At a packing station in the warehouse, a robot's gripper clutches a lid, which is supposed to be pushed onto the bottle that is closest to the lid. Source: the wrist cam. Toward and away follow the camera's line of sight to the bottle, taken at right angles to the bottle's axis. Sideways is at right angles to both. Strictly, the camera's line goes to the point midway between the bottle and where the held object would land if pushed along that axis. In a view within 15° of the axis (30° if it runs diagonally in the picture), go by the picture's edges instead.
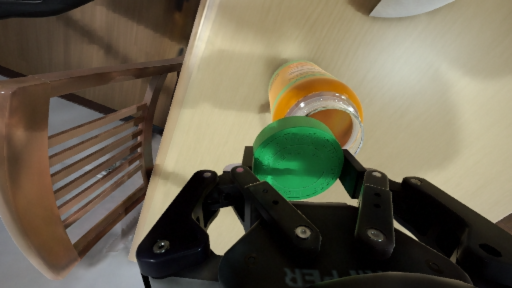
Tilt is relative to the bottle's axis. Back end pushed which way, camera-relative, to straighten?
Toward the camera.
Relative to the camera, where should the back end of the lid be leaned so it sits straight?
Toward the camera
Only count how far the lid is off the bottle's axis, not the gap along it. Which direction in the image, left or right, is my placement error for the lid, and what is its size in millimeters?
Left, 28.9 mm
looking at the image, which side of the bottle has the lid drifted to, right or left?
left
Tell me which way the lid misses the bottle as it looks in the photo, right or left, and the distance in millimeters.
Left, 28.9 millimeters
